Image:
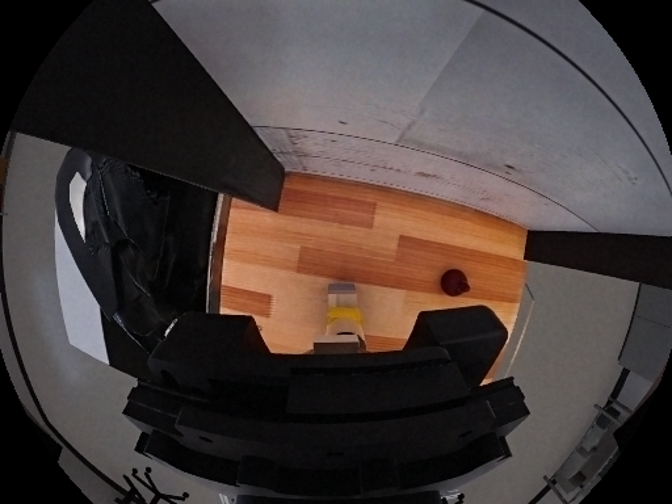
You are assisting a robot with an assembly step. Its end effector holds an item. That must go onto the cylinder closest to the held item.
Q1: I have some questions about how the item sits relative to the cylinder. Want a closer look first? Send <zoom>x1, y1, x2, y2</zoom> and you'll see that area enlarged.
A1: <zoom>290, 290, 430, 430</zoom>
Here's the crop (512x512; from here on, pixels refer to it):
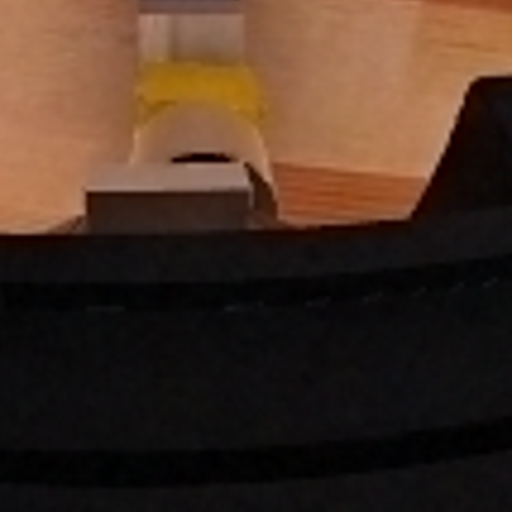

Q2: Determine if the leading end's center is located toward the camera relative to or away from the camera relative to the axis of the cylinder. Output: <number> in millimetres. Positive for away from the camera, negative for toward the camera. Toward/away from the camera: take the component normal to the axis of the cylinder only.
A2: 0

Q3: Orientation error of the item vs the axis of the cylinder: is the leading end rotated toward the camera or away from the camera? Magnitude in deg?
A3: away, 5°
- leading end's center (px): [167, 231]
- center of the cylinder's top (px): [203, 219]
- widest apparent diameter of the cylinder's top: 154 px
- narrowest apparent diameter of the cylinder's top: 131 px
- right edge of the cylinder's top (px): [281, 214]
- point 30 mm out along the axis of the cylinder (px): [211, 301]
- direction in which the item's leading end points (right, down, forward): [-0.02, 0.00, 1.00]
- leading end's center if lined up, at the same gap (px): [204, 228]
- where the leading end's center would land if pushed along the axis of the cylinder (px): [167, 222]
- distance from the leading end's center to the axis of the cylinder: 7 mm
